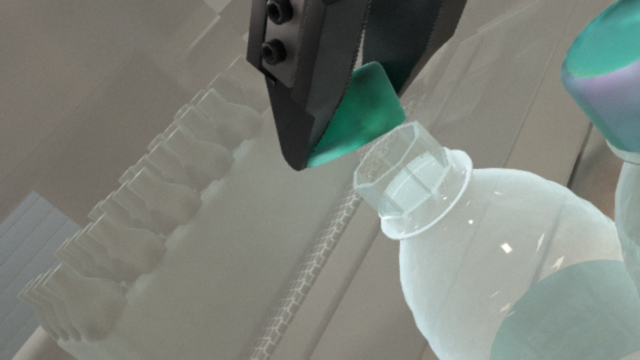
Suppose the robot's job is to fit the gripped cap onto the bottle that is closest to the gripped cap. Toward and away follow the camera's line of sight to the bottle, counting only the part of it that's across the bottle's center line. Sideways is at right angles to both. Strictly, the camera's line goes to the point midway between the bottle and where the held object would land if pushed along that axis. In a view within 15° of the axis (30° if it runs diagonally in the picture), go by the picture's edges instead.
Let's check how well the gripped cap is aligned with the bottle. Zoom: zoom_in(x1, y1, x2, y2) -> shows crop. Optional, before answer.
zoom_in(260, 30, 460, 230)
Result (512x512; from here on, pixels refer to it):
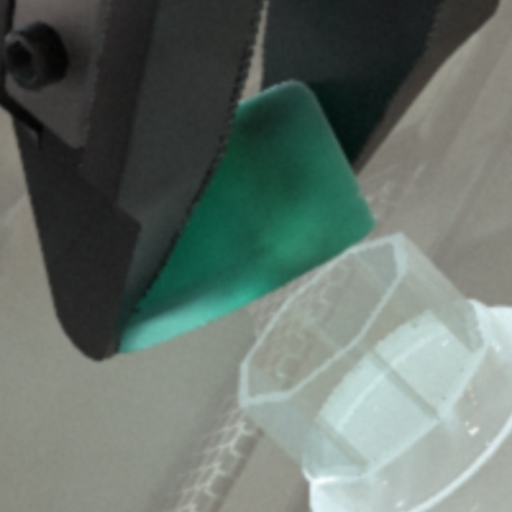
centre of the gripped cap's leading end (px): (246, 289)
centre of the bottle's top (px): (320, 318)
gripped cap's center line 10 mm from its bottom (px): (204, 205)
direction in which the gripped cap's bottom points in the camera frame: [0.45, 0.89, 0.12]
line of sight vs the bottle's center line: 70°
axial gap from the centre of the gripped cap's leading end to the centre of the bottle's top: 7.8 mm
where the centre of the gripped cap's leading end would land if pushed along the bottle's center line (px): (295, 338)
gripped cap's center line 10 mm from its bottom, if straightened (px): (181, 225)
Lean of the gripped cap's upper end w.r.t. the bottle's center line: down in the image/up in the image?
up
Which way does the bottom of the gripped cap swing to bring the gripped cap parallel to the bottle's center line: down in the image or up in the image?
up
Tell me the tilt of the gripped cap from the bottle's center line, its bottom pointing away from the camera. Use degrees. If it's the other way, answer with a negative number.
-12
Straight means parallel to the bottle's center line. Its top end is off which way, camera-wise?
Away from the camera.
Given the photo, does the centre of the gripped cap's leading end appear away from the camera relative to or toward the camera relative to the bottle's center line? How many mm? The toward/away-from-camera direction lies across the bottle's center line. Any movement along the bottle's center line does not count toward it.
away, 1.3 mm
